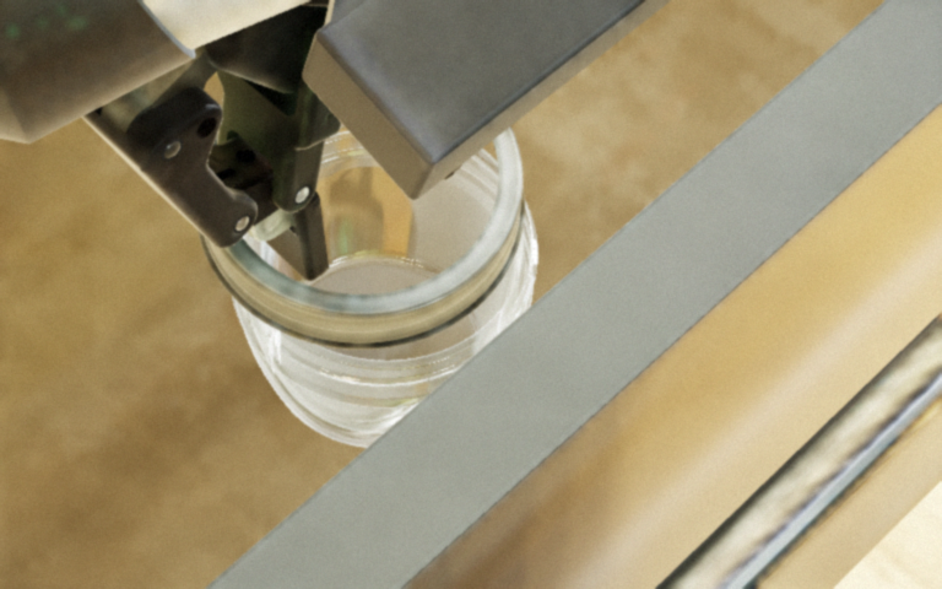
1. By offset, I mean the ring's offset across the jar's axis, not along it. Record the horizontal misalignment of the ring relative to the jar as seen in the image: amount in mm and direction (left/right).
6.9 mm left

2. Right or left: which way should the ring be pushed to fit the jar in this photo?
It should be pushed to the right.

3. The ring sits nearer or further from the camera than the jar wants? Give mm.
Nearer, 2.5 mm.

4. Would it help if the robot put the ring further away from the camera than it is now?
Yes

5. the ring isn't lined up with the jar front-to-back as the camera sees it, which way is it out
forward, toward the camera

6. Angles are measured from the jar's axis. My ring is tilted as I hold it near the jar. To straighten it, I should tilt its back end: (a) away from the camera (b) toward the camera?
a

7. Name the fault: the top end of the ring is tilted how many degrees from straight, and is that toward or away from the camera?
3.0 degrees toward the camera

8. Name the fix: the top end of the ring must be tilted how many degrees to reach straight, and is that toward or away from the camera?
3.0 degrees away from the camera
